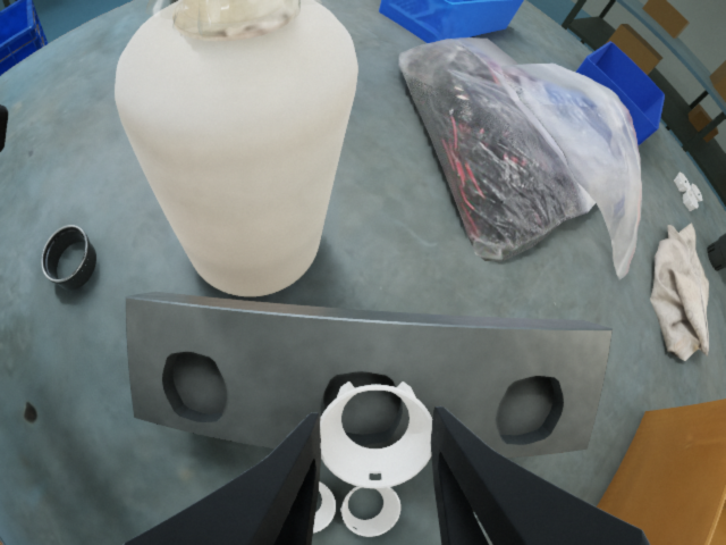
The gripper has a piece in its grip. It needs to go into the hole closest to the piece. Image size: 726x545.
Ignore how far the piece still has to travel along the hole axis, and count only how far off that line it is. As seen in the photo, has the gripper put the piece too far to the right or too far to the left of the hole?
It has put it too far to the right.
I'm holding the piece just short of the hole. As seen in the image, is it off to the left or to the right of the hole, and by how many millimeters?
To the right, 5.7 mm
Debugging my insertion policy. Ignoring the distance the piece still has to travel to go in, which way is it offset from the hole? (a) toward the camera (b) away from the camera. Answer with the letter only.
a
